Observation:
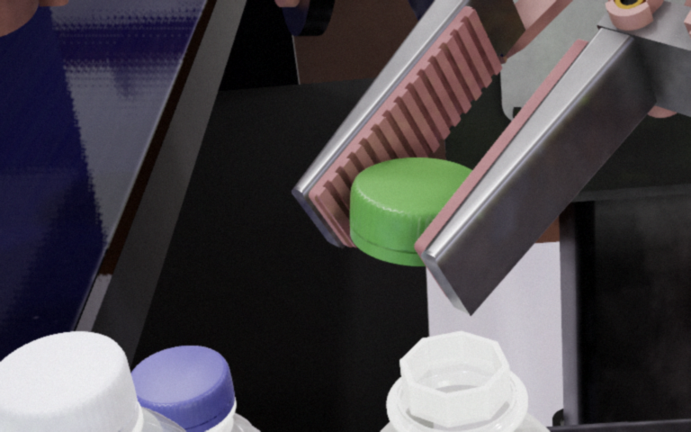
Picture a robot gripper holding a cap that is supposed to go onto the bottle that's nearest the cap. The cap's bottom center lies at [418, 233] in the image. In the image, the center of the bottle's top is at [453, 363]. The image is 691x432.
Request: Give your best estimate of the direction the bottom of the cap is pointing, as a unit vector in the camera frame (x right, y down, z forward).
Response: [-0.01, 0.90, 0.44]
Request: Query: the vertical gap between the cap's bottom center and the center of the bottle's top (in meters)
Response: 0.0290
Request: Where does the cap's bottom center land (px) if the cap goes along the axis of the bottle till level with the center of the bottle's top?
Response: [429, 345]
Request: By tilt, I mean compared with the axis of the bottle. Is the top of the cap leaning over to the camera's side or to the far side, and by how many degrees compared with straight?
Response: To the far side, 3 degrees.
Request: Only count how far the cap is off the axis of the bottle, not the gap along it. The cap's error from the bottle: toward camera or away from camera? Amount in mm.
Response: Away from camera, 7.3 mm.
